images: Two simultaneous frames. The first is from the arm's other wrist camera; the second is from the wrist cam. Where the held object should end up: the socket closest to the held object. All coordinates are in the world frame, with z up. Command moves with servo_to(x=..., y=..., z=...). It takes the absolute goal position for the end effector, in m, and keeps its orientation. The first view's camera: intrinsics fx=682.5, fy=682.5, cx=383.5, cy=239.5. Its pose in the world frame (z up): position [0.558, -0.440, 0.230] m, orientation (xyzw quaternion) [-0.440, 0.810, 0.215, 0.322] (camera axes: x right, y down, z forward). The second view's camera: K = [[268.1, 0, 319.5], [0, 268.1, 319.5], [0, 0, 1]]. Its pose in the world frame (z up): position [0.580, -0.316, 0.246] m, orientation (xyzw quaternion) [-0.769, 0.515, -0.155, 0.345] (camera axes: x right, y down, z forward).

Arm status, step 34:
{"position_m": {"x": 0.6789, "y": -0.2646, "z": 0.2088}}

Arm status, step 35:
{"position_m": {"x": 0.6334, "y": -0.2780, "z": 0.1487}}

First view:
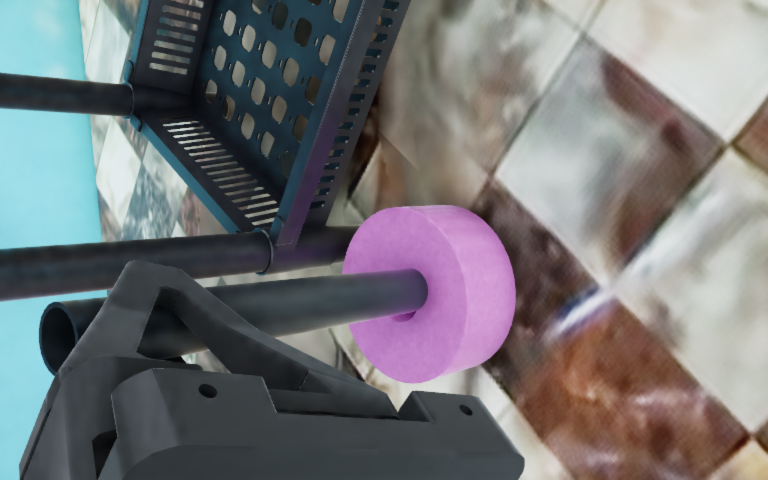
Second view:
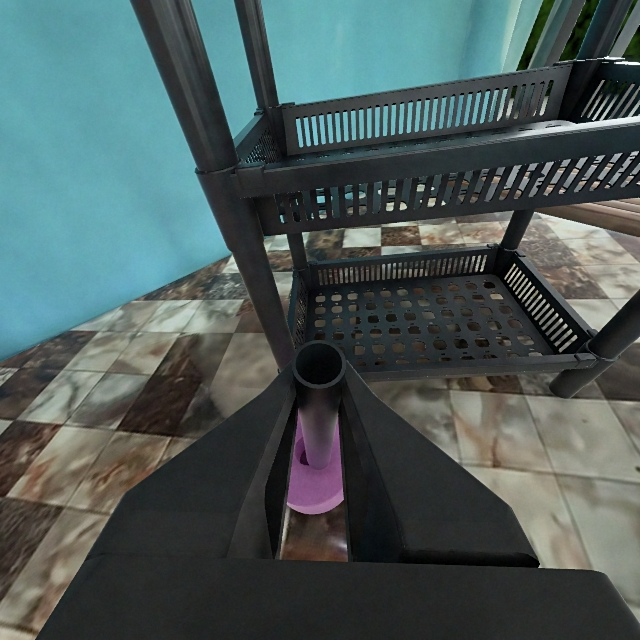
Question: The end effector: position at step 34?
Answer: {"x": 0.6789, "y": -0.2646, "z": 0.2088}

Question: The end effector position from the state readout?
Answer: {"x": 0.6334, "y": -0.2780, "z": 0.1487}
